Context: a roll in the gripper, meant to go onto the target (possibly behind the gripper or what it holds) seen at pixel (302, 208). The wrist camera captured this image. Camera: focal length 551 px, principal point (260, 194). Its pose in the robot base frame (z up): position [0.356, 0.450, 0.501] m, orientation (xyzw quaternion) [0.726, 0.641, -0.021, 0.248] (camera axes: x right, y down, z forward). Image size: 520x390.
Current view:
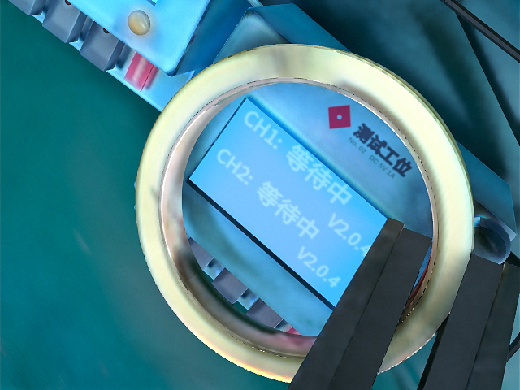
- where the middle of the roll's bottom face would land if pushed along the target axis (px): (311, 198)
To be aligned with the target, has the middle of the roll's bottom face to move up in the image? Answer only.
no
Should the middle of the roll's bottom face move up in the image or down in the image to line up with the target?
down
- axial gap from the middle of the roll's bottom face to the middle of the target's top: 1.43 cm
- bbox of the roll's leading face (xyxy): [155, 46, 473, 364]
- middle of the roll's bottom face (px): (298, 214)
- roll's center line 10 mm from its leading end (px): (288, 223)
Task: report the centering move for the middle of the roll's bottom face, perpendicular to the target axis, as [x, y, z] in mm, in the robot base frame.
[3.3, -3.6, 0.0]
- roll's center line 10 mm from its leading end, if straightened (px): (288, 227)
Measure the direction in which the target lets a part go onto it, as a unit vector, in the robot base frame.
[0.00, 0.00, -1.00]
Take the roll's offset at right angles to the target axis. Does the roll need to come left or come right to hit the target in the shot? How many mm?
Left, 2.9 mm
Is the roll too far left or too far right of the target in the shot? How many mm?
Right, 2.9 mm
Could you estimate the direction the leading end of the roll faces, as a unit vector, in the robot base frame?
[0.12, -0.03, -0.99]
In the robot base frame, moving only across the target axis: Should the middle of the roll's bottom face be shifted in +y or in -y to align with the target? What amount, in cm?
0.36 cm -y
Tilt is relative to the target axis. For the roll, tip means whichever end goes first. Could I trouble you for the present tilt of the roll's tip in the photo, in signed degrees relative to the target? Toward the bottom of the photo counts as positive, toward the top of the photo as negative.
+7°
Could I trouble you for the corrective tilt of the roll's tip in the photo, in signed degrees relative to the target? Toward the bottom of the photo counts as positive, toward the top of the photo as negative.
-7°
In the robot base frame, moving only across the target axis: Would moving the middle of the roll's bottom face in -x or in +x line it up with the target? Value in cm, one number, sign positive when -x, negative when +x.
-0.33
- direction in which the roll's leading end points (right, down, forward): [0.34, -0.22, 0.91]
